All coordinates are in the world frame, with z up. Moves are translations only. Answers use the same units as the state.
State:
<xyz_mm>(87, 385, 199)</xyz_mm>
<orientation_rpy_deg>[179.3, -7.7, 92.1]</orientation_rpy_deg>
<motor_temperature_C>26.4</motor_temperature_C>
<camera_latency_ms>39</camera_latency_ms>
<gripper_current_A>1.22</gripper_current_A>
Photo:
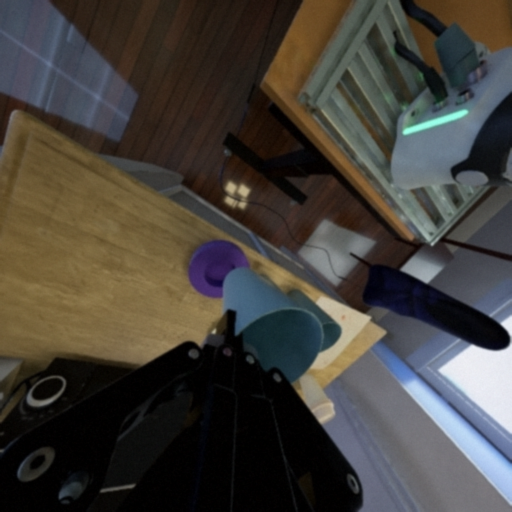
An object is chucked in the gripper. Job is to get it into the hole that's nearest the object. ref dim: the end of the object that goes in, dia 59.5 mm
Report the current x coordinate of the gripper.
87 mm
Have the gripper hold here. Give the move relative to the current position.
(0, 0, 0)
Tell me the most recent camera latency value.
39 ms
